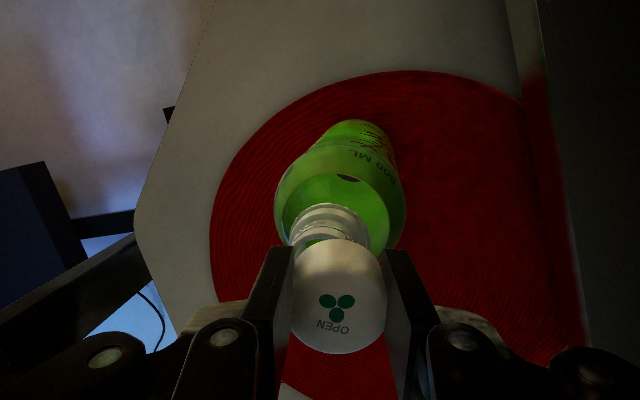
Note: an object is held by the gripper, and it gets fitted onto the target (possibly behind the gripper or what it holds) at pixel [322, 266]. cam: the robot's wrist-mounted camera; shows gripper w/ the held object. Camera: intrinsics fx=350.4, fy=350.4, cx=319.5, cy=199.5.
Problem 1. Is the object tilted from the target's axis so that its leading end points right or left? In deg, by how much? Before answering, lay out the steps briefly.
Leading end at (336, 280)
10 mm back along its center line: (336, 297)
If it were straight, that would be at (332, 297)
The difference has a component of 3.7 px right
At about 3.38 px/mm, that's 3.7 / 3.38 = 1.1 mm
Its back end leans asin(1.1 / 10) = 6° that way, so its leading end points left
Final answer: left, 6 degrees
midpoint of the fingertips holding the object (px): (337, 277)
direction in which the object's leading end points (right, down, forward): [0.04, -0.30, 0.95]
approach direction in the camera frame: [0.15, -0.30, 0.94]
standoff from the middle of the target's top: 7.5 mm
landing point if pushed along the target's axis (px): (338, 268)
